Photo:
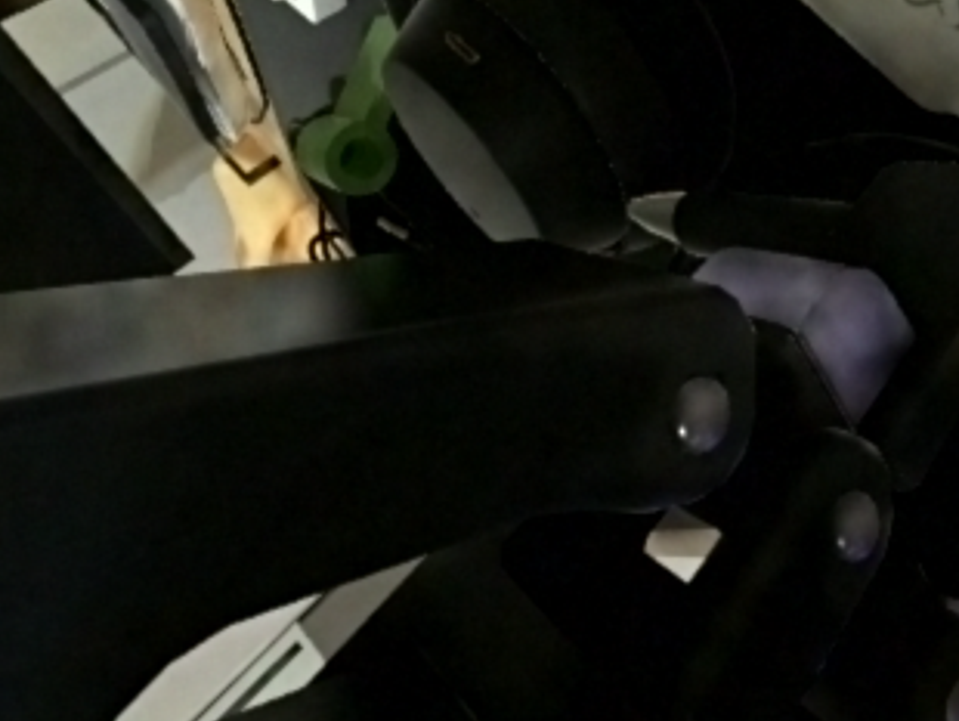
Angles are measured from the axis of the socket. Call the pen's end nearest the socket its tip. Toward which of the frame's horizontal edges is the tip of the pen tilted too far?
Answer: Toward the bottom edge
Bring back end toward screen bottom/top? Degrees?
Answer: Toward screen bottom, 3°
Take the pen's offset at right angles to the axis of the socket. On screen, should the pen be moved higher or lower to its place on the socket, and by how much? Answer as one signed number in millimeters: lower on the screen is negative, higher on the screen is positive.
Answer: -6.5 mm
